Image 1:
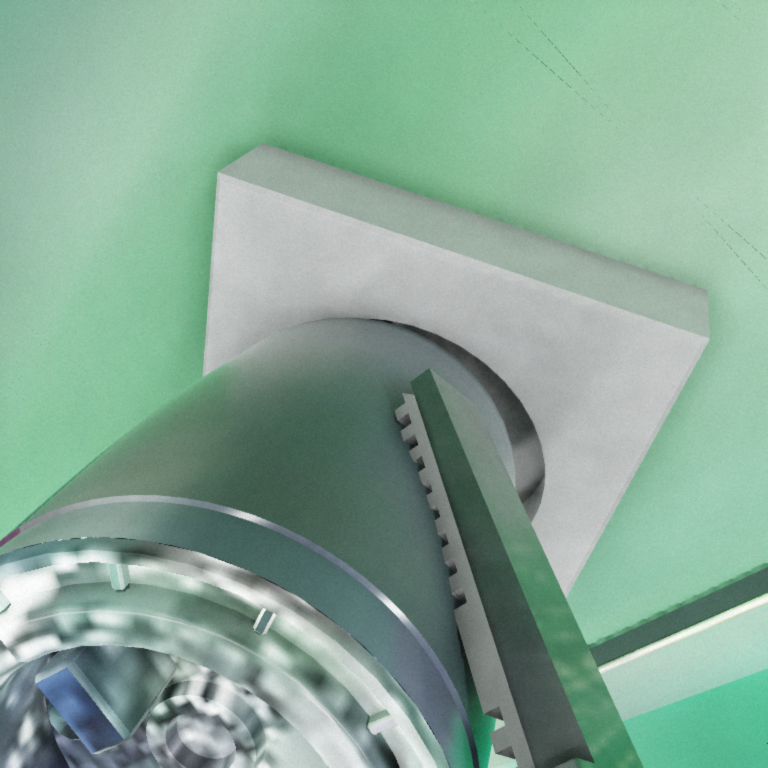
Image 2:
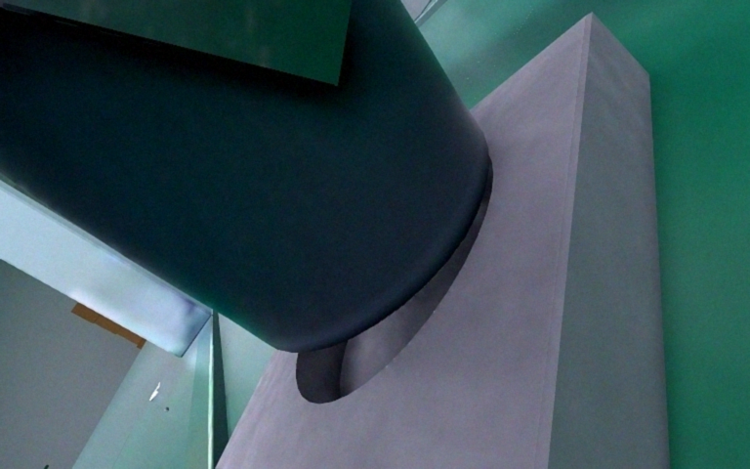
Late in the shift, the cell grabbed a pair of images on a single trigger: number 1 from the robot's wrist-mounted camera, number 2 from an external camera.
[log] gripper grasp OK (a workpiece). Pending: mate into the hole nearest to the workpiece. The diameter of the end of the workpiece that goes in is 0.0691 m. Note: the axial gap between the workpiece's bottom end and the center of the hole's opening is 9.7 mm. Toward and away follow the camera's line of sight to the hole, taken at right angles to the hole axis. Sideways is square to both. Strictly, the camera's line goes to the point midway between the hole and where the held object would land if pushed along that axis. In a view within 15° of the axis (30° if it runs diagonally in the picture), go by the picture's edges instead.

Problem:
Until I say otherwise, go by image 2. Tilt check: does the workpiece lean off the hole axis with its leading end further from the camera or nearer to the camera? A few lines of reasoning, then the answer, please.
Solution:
If it were straight, the workpiece would be seen about 76° from end-on
It's seen about 61° from end-on
Its back end leans 76 - 61 = 15° nearer to the camera, so its leading end points further from the camera
Final answer: further
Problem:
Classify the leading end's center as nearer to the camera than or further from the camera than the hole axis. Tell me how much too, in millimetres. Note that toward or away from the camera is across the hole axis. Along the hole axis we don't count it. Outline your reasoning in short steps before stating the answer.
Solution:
Image 2: leading end at (360, 222), hole at (382, 262)
Image 1: leading end at (354, 470), hole at (388, 456)
Let g be the gap along the axis, d the offset away from image 2's camera, and s the offset downward in image 2
s ≈ -4.8 mm
In image 2 it looks 9.8 mm out along the axis: 0.94 g + 0.33 d + 0.01 s = 9.8
In image 1 it looks -5.2 mm across the axis (right is positive): -0.47 d + 0.88 s = -5.2
Solving: g = 9.7 mm, d = 2.1 mm
Final answer: further, 2.1 mm
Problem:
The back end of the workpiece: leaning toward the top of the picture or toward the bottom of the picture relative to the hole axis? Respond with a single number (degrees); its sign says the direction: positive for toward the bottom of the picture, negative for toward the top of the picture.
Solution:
-7
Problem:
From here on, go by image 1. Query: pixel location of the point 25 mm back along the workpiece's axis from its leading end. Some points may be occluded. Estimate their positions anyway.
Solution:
(323, 525)
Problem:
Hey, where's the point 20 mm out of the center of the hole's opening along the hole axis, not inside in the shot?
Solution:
(359, 514)
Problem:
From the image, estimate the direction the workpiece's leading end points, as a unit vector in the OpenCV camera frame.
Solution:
[0.19, -0.30, 0.93]
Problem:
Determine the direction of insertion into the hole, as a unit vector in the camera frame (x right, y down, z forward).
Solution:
[0.31, -0.53, 0.79]
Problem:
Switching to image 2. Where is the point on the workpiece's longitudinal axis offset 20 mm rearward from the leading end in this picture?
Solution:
(302, 164)
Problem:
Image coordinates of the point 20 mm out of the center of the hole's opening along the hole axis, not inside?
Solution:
(314, 214)
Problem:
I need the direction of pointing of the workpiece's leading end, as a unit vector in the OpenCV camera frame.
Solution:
[0.61, 0.60, 0.52]
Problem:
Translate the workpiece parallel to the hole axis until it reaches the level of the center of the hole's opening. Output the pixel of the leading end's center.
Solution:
(391, 244)
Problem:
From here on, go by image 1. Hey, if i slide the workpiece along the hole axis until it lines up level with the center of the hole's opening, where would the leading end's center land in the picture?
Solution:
(368, 444)
